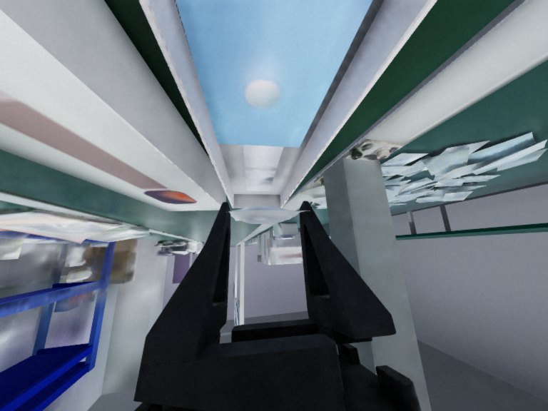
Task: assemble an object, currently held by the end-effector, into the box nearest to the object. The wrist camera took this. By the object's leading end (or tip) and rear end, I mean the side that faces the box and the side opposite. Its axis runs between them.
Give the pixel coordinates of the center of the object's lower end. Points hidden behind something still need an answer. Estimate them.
(263, 209)
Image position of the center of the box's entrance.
(262, 174)
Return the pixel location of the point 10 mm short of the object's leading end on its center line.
(263, 221)
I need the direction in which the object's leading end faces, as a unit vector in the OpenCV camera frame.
[-0.01, -0.99, 0.16]
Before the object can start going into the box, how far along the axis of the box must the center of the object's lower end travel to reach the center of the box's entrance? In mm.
22.9 mm
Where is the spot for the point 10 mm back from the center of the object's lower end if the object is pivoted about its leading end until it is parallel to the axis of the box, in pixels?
(263, 221)
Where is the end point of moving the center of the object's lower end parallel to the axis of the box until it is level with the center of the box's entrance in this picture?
(262, 184)
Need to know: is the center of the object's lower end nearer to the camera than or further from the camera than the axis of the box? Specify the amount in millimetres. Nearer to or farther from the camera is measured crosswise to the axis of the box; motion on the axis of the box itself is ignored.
21.1 mm further
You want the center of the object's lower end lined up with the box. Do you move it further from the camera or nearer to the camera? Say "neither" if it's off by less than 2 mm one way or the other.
nearer
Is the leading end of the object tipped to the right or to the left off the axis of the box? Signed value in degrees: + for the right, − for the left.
+1
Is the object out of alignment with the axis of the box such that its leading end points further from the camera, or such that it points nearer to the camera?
nearer
